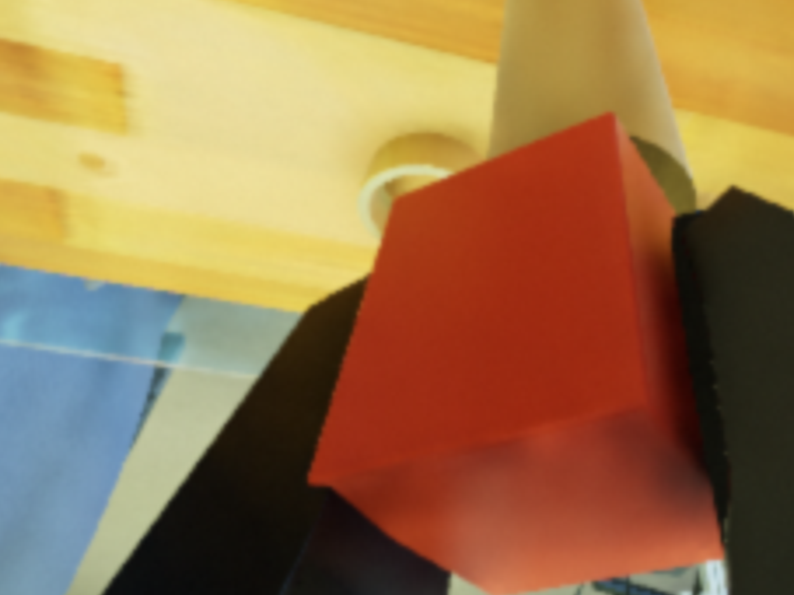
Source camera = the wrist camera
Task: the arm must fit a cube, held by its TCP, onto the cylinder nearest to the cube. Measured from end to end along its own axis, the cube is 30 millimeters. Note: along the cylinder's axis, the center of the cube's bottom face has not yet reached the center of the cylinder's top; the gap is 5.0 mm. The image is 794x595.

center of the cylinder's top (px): [589, 213]
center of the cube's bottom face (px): [556, 230]
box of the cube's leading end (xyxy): [391, 106, 707, 323]
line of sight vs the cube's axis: 50°
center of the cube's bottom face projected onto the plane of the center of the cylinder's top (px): [555, 200]
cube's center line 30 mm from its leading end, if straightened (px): [562, 517]
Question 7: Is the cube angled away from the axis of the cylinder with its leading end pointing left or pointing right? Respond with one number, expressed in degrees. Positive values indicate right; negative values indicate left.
1
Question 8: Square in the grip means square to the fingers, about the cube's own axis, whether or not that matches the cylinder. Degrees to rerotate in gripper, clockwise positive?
+10°
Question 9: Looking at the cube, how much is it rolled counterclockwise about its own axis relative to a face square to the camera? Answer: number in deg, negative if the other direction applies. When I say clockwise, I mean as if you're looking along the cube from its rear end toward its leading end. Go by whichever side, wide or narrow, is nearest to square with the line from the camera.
28
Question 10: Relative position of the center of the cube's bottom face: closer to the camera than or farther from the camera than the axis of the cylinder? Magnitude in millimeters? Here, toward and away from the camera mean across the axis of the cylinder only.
closer, 3 mm
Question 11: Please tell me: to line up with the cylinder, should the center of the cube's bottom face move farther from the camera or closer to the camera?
farther
